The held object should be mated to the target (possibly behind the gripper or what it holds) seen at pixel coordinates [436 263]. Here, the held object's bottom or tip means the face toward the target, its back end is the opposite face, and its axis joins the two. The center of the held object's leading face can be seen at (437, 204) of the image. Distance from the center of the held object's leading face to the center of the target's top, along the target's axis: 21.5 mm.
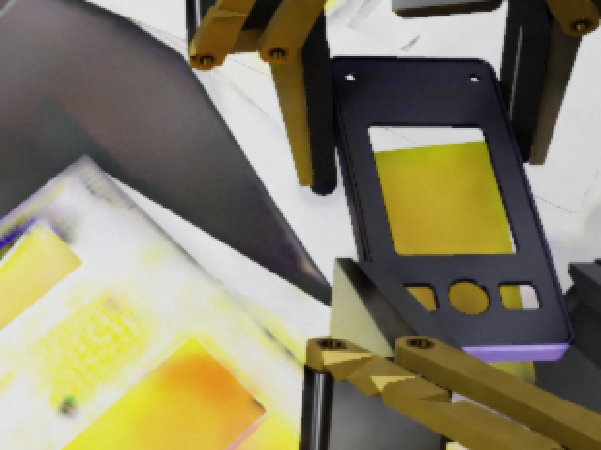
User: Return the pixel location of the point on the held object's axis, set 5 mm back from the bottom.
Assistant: (442, 193)

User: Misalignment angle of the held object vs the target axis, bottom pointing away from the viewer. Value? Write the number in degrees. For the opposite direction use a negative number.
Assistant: -11

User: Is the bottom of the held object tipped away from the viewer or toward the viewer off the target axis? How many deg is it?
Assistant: Toward, 11 degrees

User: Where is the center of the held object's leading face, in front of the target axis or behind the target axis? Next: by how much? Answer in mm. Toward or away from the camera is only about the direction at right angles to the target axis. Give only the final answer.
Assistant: Behind, 7.6 mm

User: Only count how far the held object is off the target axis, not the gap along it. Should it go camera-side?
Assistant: Yes.

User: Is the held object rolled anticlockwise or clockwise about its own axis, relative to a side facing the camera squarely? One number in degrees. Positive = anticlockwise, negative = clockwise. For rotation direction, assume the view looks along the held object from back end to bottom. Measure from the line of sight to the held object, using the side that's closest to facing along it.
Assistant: 28

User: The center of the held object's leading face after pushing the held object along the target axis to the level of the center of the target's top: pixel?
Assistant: (436, 240)

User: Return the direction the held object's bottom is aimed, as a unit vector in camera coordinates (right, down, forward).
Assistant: [-0.17, 0.64, 0.75]

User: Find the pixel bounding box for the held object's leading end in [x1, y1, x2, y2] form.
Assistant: [319, 67, 572, 366]

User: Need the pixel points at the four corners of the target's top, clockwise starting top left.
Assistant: (344, 154), (494, 139), (538, 384), (373, 401)

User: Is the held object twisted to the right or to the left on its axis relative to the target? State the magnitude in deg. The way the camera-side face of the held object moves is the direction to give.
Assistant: Right, 3 degrees

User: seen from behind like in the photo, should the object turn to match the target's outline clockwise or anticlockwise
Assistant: clockwise
